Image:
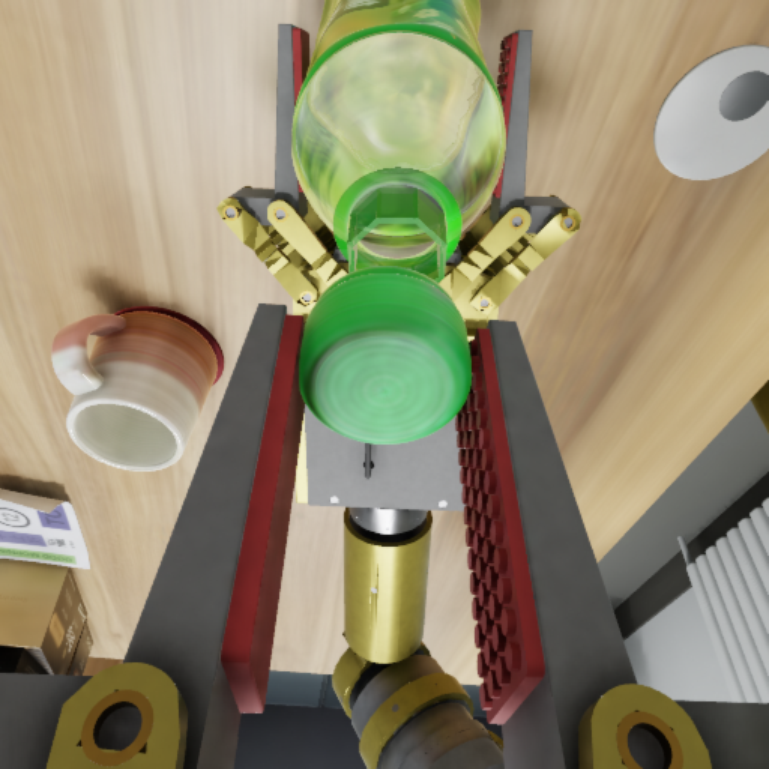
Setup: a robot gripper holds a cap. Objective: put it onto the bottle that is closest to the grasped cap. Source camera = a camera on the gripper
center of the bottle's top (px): (396, 261)
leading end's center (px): (385, 330)
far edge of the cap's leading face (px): (384, 386)
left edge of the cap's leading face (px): (310, 329)
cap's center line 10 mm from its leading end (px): (384, 364)
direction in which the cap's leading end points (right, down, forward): [0.01, -0.66, 0.75]
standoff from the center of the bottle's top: 32.5 mm
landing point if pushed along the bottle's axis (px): (388, 234)
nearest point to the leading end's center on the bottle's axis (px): (395, 358)
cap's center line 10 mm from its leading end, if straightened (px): (384, 368)

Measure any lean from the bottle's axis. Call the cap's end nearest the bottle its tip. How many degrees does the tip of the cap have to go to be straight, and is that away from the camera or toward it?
6°, toward the camera

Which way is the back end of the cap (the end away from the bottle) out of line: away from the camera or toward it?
Toward it

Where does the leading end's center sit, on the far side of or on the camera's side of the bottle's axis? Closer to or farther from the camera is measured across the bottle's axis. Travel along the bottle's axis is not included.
camera's side

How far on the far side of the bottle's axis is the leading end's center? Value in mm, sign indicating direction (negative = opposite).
-7.2
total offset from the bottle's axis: 7.5 mm
